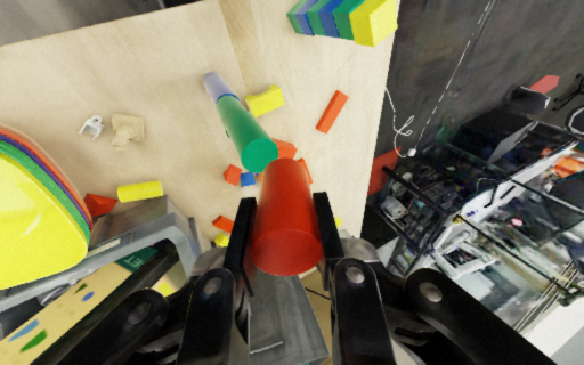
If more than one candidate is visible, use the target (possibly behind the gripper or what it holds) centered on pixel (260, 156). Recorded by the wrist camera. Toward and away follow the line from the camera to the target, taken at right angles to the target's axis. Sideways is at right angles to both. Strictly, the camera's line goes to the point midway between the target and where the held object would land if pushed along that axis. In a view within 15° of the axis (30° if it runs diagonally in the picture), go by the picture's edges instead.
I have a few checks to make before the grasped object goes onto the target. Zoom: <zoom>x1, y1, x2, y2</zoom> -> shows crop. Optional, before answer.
<zoom>220, 100, 440, 320</zoom>
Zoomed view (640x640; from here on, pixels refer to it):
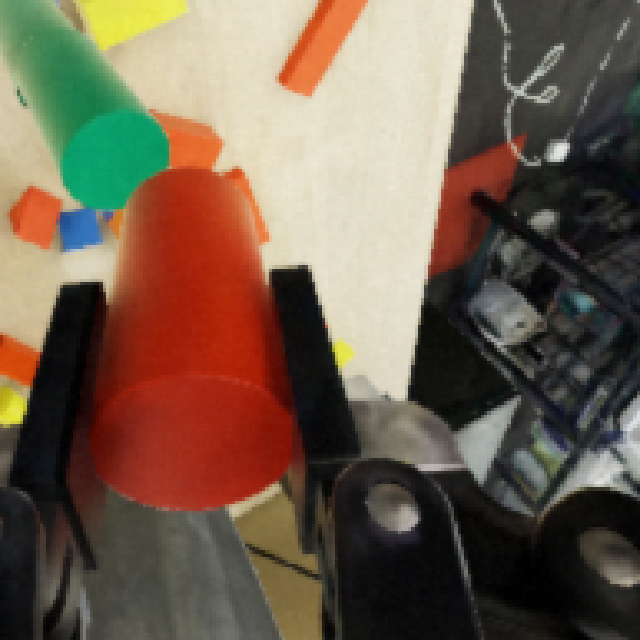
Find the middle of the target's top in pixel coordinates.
(118, 164)
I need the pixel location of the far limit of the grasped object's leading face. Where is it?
(212, 272)
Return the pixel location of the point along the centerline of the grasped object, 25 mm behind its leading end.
(189, 294)
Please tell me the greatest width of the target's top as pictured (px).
115
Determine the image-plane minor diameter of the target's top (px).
95
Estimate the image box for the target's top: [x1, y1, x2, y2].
[61, 111, 171, 211]
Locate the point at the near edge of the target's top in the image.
(89, 121)
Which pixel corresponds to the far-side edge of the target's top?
(143, 201)
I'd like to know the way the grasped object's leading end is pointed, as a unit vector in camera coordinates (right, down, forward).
[-0.04, -0.55, 0.84]
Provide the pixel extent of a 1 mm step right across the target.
3.9
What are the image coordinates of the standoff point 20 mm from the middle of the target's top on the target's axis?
(145, 208)
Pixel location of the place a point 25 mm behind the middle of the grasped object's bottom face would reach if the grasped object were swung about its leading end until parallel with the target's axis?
(239, 298)
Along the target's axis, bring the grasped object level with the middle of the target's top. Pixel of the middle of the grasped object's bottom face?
(142, 159)
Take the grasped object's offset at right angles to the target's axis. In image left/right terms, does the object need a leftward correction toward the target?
Yes
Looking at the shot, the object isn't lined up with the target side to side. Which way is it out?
Right
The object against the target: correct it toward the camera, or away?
toward the camera
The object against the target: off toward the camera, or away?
away
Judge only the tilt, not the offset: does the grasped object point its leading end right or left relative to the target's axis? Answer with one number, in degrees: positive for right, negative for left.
17
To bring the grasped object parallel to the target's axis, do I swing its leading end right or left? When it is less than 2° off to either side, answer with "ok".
Left
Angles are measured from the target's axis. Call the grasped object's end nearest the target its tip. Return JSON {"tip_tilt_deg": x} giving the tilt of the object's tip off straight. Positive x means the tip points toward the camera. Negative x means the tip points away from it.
{"tip_tilt_deg": -17}
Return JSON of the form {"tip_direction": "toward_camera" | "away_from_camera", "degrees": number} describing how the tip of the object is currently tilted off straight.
{"tip_direction": "away_from_camera", "degrees": 17}
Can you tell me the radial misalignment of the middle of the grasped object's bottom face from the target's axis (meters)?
0.007
